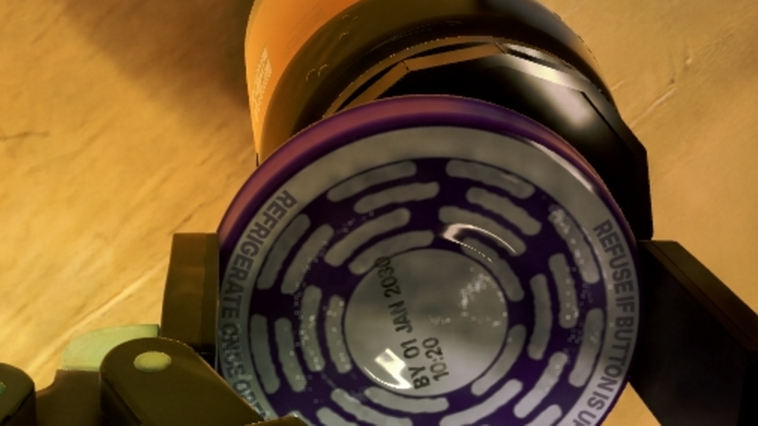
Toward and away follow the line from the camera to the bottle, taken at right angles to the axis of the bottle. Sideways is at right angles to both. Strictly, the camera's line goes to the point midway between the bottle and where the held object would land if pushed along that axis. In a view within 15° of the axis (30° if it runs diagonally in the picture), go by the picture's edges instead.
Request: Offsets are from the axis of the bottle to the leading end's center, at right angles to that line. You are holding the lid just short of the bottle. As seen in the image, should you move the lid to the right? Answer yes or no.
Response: Yes
